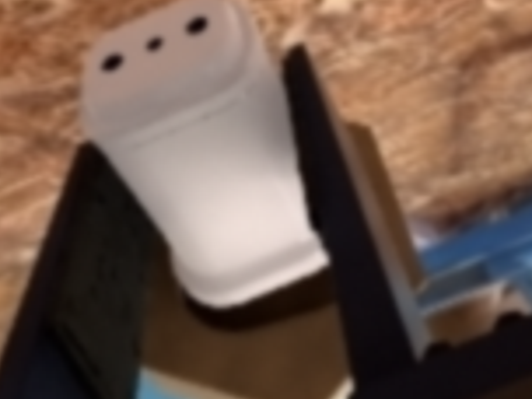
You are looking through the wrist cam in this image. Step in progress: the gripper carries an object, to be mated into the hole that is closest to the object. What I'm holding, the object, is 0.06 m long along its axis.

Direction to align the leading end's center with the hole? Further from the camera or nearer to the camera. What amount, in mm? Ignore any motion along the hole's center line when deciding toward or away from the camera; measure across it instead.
0.2 mm further
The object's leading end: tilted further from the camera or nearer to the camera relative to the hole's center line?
Nearer
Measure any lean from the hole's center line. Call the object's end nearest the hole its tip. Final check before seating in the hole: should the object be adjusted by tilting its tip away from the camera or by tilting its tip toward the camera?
It should be adjusted by tilting its tip 19° away from the camera.
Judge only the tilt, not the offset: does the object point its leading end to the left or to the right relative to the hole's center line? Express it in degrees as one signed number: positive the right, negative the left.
19
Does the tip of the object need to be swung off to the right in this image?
No.
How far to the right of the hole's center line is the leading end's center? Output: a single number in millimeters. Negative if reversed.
0.1
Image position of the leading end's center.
[265, 222]
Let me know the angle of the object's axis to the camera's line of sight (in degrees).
40
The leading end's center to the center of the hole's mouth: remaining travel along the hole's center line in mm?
Hard to tell from this far: probably 0 to 17 mm. A closer look would help.
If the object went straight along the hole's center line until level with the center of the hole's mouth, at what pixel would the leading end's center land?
[266, 235]
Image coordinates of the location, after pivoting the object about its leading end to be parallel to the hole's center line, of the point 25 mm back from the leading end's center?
[262, 183]
